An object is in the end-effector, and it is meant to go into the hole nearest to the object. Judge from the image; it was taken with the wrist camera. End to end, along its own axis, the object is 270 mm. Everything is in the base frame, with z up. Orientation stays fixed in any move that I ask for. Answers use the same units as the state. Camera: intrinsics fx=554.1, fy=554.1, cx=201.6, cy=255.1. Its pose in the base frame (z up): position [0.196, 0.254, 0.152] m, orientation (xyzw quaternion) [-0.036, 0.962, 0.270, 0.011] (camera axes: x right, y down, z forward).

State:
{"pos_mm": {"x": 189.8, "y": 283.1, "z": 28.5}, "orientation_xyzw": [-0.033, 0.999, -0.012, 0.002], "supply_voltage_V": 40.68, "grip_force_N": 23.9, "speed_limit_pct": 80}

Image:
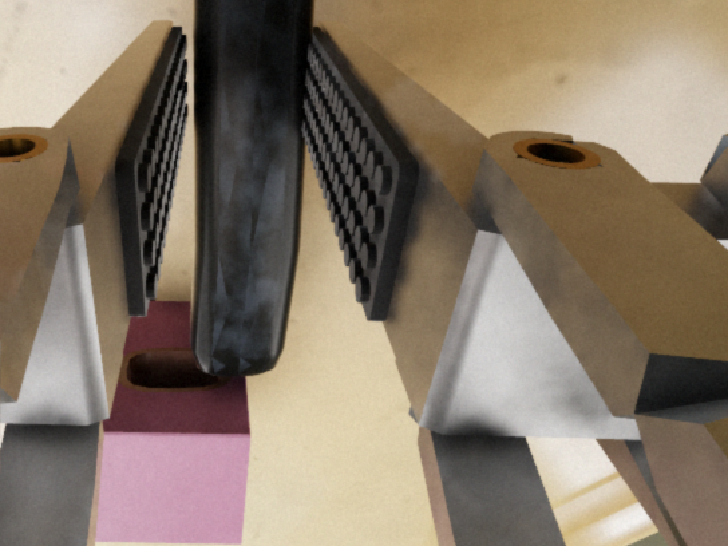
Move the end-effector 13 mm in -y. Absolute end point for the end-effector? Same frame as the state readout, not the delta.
{"x": 189.8, "y": 270.1, "z": 28.5}
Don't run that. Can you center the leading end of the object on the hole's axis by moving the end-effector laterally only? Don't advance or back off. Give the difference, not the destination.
{"x": 17.4, "y": 0.8, "z": -0.2}
